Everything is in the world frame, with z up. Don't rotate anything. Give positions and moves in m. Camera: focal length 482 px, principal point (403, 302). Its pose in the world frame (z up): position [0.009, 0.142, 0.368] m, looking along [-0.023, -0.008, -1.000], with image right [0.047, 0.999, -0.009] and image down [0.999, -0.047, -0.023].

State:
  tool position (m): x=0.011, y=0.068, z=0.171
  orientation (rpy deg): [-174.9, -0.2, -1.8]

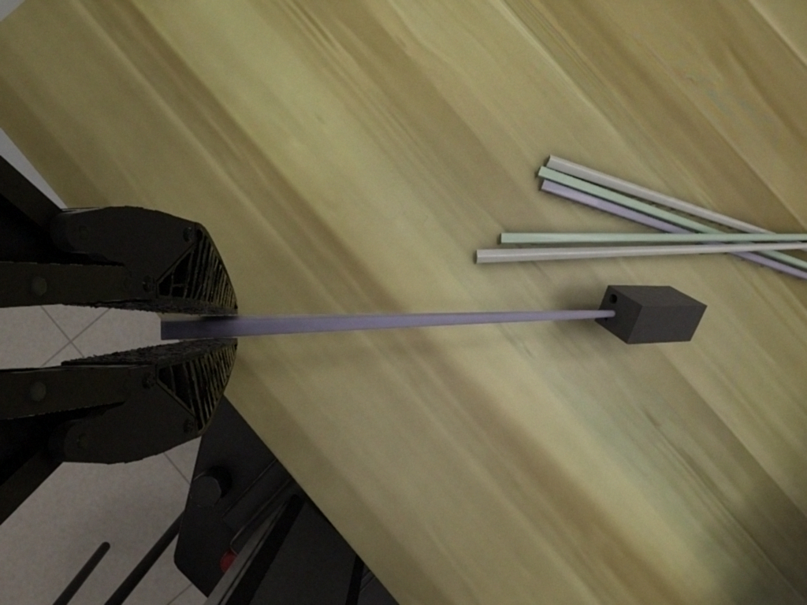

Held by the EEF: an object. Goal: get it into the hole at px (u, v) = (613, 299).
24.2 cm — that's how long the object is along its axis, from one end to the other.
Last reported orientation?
[-174.9, -0.2, -1.8]

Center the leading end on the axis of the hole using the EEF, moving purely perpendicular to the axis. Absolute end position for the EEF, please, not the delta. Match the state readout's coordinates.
x=0.002, y=0.068, z=0.171
